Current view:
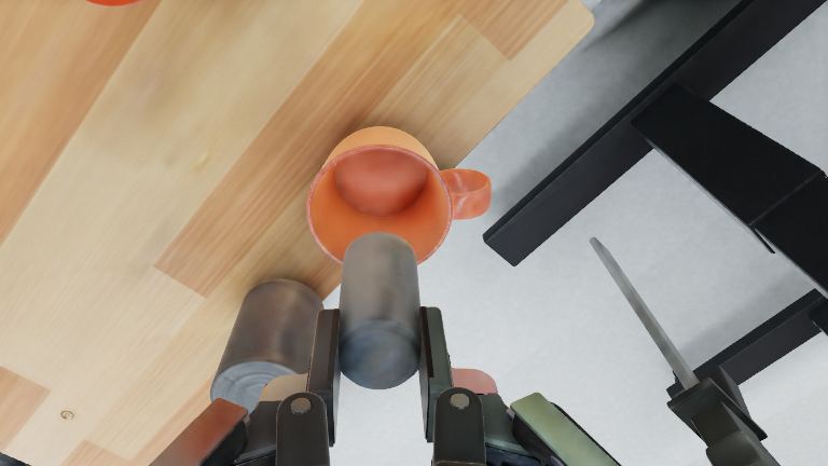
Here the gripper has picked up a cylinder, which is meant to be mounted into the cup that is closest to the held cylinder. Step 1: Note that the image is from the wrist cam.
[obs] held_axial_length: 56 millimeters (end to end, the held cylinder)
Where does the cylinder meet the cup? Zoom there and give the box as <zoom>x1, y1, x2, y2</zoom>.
<zoom>220, 30, 610, 420</zoom>
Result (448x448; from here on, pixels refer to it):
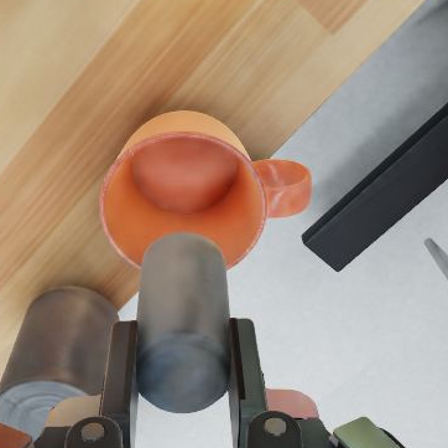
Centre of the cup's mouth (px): (183, 211)
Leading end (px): (183, 266)
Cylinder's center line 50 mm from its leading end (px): (183, 369)
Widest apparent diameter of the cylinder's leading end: 84 px
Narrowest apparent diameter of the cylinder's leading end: 70 px
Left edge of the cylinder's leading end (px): (141, 266)
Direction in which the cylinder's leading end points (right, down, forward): [-0.05, -0.51, 0.86]
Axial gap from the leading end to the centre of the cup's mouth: 16.2 mm
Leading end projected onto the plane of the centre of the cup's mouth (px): (184, 242)
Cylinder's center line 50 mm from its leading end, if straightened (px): (182, 366)
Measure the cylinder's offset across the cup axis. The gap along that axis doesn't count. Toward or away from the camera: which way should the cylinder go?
Toward the camera
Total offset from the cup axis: 12.4 mm
